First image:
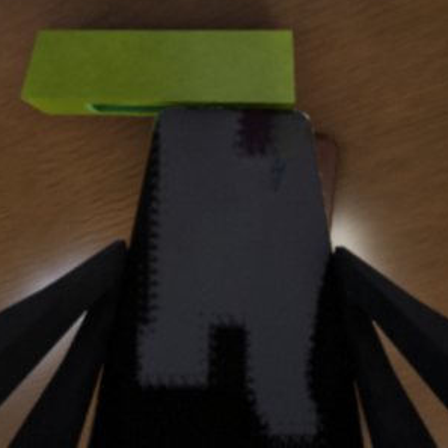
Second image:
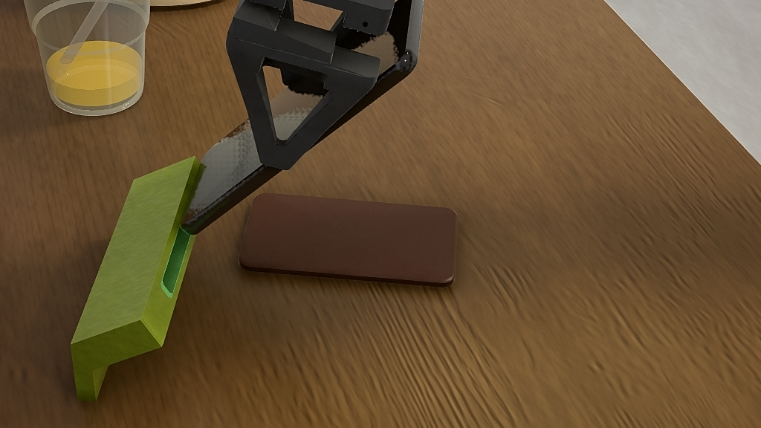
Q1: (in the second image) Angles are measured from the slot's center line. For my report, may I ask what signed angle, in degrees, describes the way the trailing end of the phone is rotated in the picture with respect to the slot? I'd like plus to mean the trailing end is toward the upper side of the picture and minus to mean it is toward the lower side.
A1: +14°

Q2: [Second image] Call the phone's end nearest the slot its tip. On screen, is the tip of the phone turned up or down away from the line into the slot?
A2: down

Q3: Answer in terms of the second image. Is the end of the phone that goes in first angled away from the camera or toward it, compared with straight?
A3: away

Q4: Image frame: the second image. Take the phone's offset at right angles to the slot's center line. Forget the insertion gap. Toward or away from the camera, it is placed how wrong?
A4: Too far away from the camera

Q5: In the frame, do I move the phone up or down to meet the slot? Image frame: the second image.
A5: down

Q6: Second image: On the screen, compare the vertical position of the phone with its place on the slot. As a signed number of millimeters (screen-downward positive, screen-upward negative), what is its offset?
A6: -19.2 mm

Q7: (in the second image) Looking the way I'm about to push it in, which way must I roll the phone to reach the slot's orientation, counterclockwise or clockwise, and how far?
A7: Counterclockwise, 2°.

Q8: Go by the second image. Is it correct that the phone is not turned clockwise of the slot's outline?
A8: No
